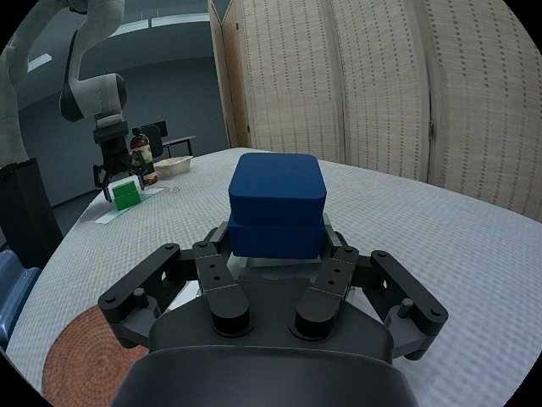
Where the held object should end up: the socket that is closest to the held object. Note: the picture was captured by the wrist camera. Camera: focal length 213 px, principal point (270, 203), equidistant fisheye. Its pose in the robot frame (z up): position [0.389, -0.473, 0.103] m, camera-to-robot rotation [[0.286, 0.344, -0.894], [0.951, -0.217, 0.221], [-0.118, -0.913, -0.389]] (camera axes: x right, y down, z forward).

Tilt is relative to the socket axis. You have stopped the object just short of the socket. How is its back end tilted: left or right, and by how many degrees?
Right, 7°
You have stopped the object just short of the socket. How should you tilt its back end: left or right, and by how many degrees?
Left, 7°
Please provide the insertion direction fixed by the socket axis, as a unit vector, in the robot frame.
[0.00, 0.00, -1.00]
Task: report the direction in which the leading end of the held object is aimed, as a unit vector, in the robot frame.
[-0.29, -0.04, -0.96]
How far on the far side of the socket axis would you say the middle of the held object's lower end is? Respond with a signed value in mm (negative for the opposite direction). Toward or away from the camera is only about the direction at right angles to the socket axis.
-1
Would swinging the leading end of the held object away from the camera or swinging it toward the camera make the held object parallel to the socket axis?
toward
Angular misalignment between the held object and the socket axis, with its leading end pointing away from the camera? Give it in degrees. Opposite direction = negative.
16
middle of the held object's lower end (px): (276, 227)
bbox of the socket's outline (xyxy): [237, 218, 327, 267]
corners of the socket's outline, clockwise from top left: (249, 224), (316, 218), (327, 261), (237, 267)
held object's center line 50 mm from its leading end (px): (278, 176)
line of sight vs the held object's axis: 45°
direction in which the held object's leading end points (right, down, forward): [-0.01, 0.78, 0.62]
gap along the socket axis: 14 mm
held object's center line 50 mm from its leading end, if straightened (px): (269, 169)
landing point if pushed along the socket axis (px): (278, 241)
